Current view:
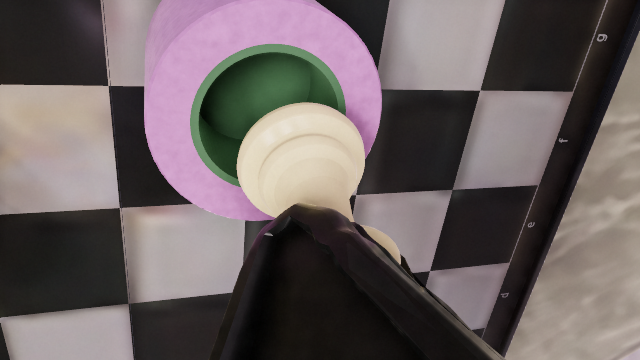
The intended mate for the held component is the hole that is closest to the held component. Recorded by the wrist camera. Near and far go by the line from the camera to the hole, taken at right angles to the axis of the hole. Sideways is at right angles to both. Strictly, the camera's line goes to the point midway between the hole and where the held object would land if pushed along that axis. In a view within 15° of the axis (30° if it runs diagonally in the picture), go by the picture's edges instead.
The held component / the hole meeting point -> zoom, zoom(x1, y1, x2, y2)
zoom(140, 30, 470, 360)
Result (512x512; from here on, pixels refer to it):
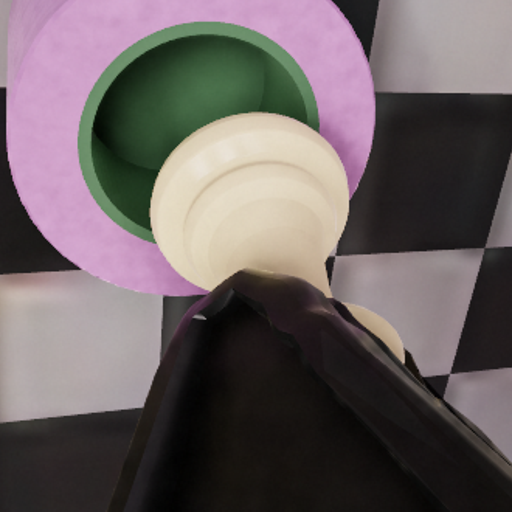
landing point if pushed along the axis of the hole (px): (244, 192)
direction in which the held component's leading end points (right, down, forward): [-0.23, -0.55, 0.80]
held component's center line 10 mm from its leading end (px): (265, 242)
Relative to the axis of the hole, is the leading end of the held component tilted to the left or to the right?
right
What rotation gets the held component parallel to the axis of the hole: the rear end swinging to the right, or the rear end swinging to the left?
right
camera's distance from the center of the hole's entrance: 9.8 cm
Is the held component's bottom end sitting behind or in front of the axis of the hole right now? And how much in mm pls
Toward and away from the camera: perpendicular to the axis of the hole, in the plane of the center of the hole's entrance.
behind, 9.0 mm
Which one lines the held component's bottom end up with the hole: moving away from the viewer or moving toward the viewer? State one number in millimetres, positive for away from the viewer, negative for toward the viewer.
-9.0
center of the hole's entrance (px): (203, 143)
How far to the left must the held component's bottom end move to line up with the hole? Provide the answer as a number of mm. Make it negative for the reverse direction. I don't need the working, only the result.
1.7
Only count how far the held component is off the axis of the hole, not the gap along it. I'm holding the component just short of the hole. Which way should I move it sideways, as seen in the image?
Left.
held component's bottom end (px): (248, 198)
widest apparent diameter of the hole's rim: 220 px
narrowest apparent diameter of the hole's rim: 200 px
